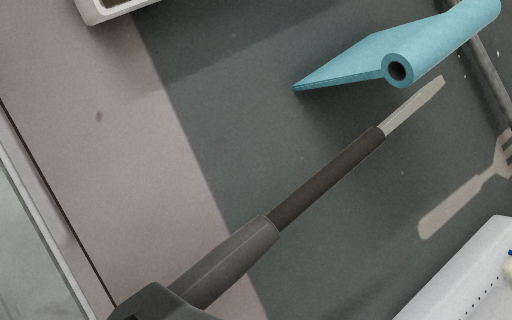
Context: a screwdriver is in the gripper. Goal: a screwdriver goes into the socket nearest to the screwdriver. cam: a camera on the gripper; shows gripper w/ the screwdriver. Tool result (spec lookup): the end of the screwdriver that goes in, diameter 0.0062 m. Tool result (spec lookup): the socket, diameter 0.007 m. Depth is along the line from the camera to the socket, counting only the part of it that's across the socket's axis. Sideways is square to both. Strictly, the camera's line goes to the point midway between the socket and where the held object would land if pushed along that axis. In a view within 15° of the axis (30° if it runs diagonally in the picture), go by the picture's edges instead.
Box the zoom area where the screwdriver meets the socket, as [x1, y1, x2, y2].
[292, 0, 512, 220]
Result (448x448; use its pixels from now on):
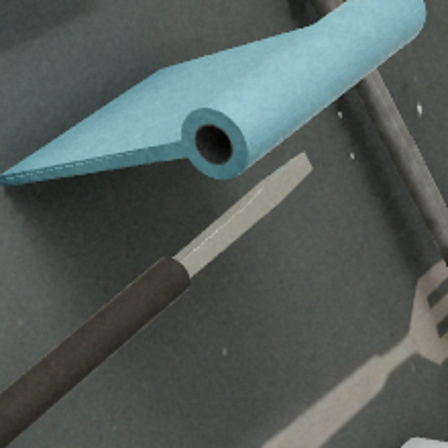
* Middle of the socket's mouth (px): (213, 144)
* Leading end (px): (307, 160)
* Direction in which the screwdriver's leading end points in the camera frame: [0.76, -0.62, 0.20]
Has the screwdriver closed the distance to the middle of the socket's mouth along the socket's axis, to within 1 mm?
Yes
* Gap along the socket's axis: 1 mm
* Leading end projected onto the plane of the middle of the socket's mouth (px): (310, 158)
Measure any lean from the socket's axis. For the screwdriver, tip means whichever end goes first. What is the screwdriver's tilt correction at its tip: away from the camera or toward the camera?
The tip needs 15° away from the camera.
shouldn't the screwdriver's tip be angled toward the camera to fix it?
no
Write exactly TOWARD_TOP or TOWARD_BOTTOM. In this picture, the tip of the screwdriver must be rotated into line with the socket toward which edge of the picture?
TOWARD_BOTTOM
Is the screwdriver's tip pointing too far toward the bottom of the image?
No
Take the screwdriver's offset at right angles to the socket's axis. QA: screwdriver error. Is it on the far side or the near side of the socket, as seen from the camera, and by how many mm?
Near side, 14 mm
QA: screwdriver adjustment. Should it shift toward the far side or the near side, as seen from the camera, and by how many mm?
Far side, 14 mm
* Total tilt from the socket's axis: 15°
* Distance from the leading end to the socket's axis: 18 mm
